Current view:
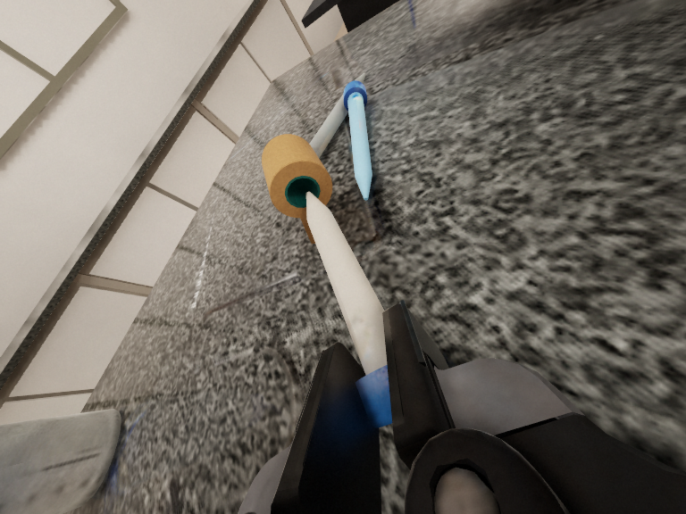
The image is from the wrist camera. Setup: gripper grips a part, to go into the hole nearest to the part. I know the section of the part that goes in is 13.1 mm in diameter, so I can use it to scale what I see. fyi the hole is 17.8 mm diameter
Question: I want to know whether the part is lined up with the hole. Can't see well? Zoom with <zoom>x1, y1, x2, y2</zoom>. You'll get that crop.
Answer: <zoom>240, 150, 350, 260</zoom>
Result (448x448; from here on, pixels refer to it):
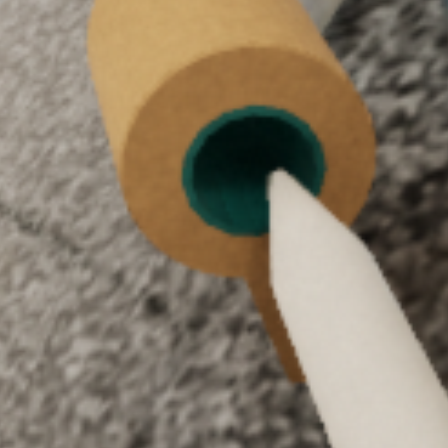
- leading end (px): (278, 179)
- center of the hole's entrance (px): (255, 175)
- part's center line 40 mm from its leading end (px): (369, 376)
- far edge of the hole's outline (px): (278, 223)
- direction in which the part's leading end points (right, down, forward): [-0.35, -0.74, 0.57]
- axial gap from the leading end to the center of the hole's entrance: 3 mm
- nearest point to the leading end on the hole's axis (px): (260, 186)
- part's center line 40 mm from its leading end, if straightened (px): (369, 373)
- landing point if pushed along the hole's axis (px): (273, 168)
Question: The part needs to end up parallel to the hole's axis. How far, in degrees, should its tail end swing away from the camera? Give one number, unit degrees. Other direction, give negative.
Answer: -1
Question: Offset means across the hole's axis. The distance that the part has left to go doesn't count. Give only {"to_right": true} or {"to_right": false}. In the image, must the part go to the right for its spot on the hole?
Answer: {"to_right": false}
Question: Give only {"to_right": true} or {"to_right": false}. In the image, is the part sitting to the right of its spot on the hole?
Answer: {"to_right": true}
